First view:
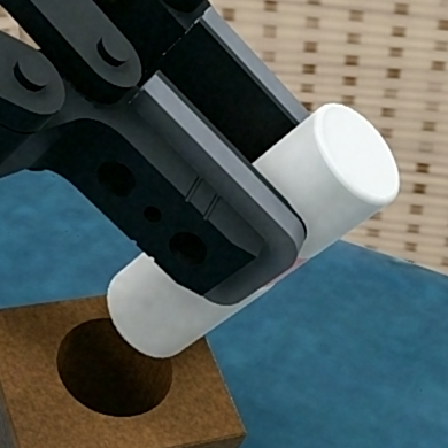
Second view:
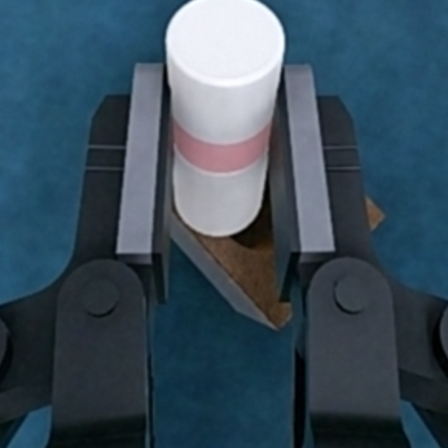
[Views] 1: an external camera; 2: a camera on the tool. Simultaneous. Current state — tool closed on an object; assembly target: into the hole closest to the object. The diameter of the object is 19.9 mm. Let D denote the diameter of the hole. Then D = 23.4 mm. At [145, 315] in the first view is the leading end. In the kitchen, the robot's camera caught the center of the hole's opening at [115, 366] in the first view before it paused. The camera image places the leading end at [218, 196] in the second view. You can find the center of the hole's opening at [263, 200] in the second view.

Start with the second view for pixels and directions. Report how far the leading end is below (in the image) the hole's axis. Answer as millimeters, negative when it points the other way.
-0.4

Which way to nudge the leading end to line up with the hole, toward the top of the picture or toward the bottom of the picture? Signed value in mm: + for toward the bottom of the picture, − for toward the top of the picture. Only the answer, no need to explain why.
0.4

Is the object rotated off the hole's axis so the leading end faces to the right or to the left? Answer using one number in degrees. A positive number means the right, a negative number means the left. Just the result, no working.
7.1

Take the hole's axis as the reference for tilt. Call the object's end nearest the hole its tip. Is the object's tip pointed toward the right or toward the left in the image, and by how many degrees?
Toward the right, 7.1°

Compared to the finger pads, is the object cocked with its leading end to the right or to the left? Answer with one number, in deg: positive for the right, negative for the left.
0.1

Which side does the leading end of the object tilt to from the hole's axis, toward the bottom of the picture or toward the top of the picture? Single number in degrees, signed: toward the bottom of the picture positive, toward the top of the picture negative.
21.9

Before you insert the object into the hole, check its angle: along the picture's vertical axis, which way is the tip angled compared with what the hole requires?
Down
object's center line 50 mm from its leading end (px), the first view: [318, 183]
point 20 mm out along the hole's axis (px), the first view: [137, 306]
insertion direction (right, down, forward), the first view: [-0.26, 0.56, 0.79]
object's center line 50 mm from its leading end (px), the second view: [224, 70]
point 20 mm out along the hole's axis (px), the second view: [283, 194]
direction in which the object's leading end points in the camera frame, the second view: [-0.06, 0.60, 0.80]
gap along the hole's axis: 4.3 mm
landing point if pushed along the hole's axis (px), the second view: [215, 197]
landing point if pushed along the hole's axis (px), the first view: [141, 327]
